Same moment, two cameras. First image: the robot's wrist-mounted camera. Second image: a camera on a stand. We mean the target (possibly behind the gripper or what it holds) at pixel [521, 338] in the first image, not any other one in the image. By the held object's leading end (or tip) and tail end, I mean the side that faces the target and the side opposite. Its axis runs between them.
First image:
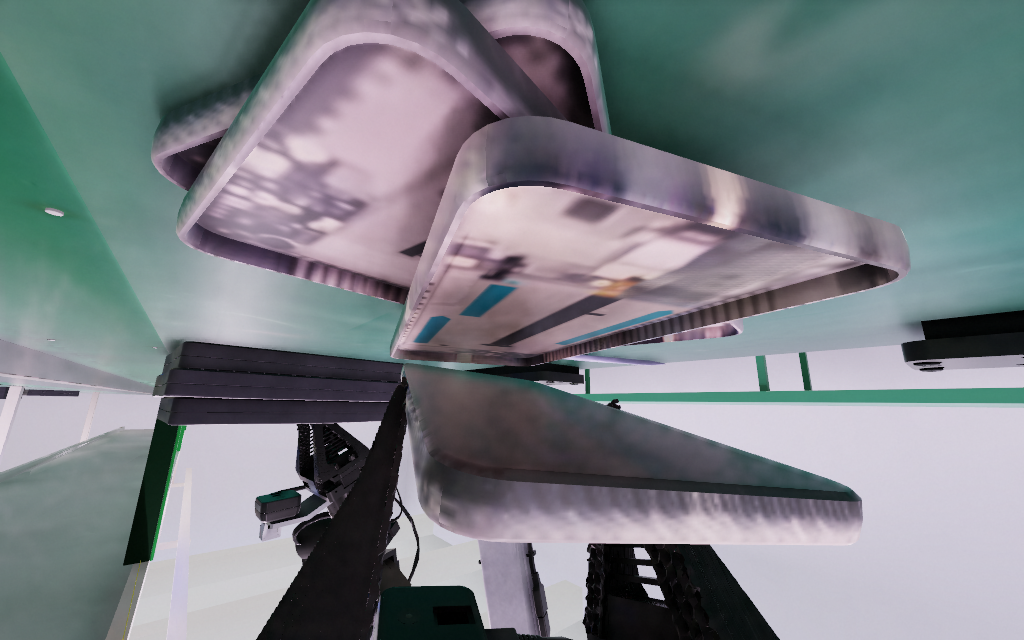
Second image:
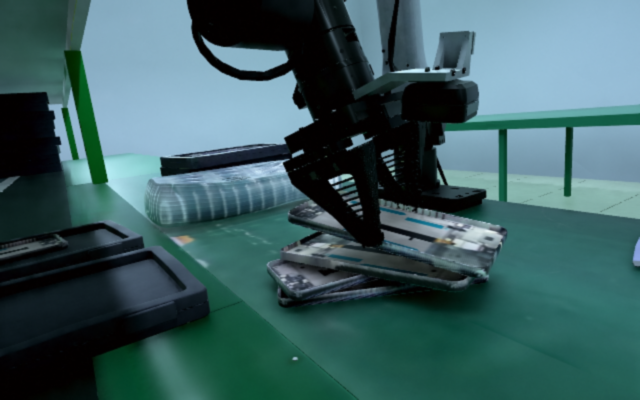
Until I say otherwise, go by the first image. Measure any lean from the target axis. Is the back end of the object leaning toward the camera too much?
No

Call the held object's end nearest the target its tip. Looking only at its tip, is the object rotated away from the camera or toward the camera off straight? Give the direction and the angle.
Toward the camera, 8°

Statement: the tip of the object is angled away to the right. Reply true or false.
true

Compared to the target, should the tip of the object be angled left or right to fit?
Left.

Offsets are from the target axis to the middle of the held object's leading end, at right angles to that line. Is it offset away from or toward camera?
Away

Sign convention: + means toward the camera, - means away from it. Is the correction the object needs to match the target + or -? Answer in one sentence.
The correction is +.

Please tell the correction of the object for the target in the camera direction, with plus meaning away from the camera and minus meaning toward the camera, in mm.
-12.3 mm
